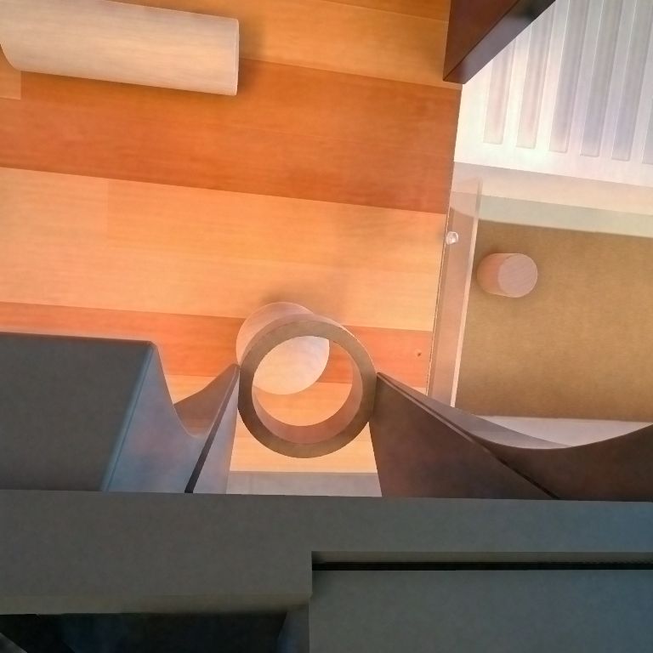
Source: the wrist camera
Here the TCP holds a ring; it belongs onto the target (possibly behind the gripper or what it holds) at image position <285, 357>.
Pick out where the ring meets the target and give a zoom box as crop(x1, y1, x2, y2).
crop(220, 250, 420, 450)
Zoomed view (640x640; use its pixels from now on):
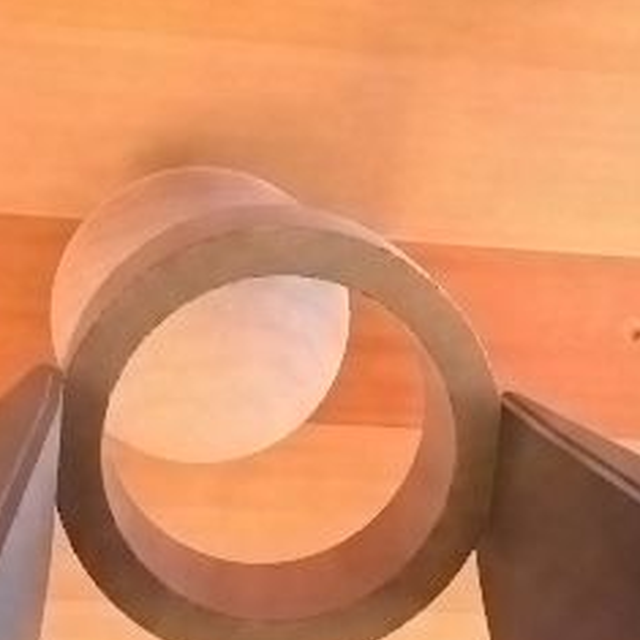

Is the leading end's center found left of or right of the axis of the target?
right

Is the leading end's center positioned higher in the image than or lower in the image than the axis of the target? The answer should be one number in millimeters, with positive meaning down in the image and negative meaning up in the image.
-2.6

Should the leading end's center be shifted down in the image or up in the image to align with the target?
down
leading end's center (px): [266, 408]
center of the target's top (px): [209, 344]
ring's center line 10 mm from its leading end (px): [275, 435]
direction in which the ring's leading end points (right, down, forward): [-0.13, -0.15, 0.98]
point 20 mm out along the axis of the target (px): [220, 380]
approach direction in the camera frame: [-0.14, -0.15, 0.98]

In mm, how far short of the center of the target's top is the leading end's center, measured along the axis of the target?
Can't tell exactly from nearly end-on: roughly 35 to 56 mm. A side view would settle it.
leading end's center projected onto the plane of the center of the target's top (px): [232, 323]
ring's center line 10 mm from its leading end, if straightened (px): [276, 435]
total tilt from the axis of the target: 1 deg
